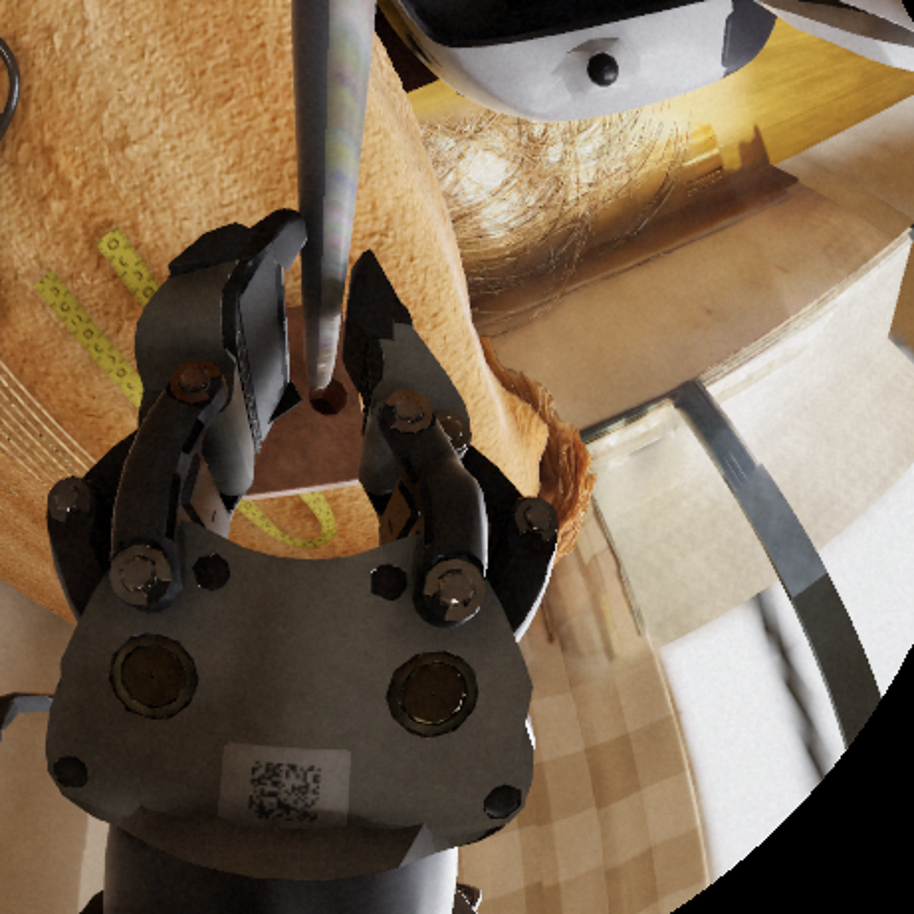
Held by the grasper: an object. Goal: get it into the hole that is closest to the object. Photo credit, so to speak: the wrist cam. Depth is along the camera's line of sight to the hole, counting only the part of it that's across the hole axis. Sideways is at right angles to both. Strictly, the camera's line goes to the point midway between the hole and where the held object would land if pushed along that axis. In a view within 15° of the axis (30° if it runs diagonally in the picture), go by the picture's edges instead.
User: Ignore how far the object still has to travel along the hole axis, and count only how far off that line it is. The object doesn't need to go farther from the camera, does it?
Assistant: No, it doesn't.
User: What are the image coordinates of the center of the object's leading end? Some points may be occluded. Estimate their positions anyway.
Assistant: [318, 377]
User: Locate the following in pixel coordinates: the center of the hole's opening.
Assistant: [327, 396]
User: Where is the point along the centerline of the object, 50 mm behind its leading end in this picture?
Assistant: [321, 329]
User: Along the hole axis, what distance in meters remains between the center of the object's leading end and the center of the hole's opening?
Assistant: Unclear from this far: probably 0.000 to 0.008 m. A closer look would settle it.
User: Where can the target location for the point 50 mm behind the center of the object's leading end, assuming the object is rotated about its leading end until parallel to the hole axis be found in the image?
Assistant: [334, 332]
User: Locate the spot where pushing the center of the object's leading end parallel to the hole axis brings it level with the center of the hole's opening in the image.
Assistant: [318, 378]
